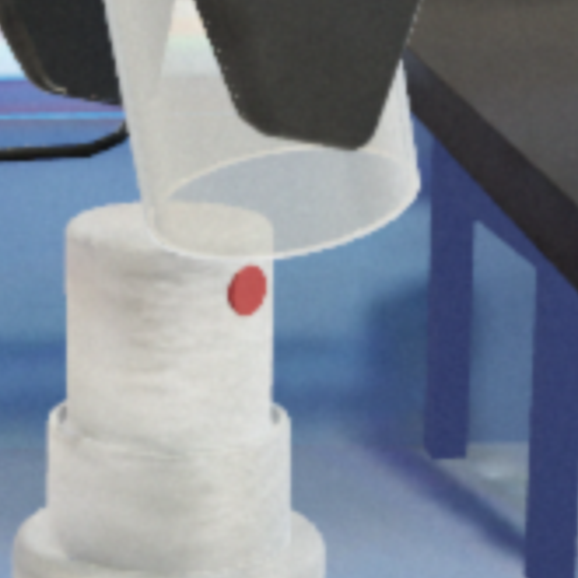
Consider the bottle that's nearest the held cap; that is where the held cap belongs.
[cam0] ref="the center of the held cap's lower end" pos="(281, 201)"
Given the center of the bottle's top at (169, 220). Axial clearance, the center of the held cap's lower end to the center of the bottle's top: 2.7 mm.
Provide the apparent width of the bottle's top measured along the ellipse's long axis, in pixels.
207 px

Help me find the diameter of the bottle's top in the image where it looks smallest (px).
45 px

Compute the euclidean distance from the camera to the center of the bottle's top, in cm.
19.9 cm

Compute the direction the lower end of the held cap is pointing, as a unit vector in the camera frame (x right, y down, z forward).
[0.19, 0.87, 0.45]

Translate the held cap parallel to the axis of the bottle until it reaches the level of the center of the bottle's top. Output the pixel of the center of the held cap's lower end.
(281, 234)

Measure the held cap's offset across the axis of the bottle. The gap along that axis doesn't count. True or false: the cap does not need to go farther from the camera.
False

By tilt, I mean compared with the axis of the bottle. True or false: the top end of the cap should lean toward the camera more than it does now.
False

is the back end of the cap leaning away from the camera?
no

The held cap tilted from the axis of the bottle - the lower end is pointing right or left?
right

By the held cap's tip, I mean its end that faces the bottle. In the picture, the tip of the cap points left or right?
right
